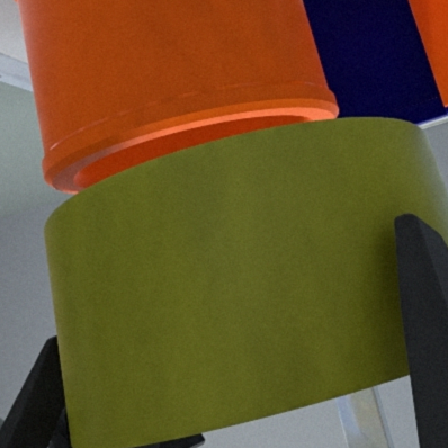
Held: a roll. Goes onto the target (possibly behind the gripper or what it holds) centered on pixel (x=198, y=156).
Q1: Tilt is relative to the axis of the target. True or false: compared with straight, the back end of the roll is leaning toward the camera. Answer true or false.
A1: true
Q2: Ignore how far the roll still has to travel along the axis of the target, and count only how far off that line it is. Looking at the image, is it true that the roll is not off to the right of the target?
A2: No
